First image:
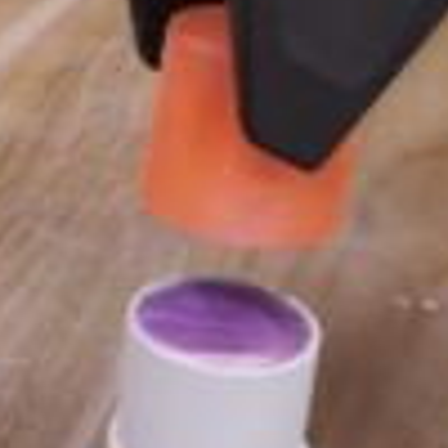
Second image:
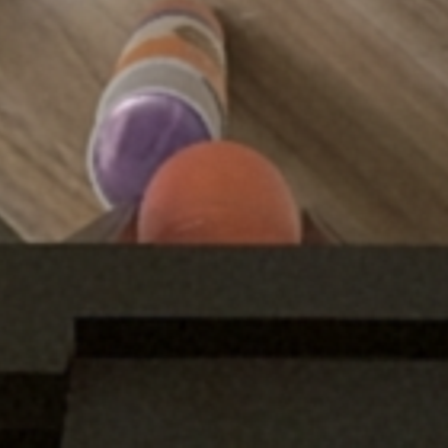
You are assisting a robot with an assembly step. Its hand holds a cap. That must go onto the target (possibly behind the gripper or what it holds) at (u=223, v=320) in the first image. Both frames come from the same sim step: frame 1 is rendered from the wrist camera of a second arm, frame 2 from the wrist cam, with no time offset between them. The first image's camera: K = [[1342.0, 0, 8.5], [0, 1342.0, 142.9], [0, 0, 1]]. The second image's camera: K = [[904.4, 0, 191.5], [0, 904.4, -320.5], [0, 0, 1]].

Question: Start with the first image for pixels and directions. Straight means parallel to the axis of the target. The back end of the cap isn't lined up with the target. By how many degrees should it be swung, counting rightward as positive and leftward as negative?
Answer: -3°
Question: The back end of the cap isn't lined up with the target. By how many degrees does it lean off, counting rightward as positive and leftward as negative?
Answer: +3°
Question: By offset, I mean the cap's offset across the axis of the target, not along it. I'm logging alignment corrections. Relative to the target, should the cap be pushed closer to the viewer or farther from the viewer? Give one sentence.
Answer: It should be pushed closer to the viewer.
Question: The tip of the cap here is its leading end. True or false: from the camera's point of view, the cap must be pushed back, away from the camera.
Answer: False
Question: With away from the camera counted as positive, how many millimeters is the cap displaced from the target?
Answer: 13.9 mm
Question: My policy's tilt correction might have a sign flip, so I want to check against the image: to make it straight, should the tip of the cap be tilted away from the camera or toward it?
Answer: The tip should be tilted away from the camera.
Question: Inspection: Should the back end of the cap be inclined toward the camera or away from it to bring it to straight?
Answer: The back end should be inclined 3° toward the camera.
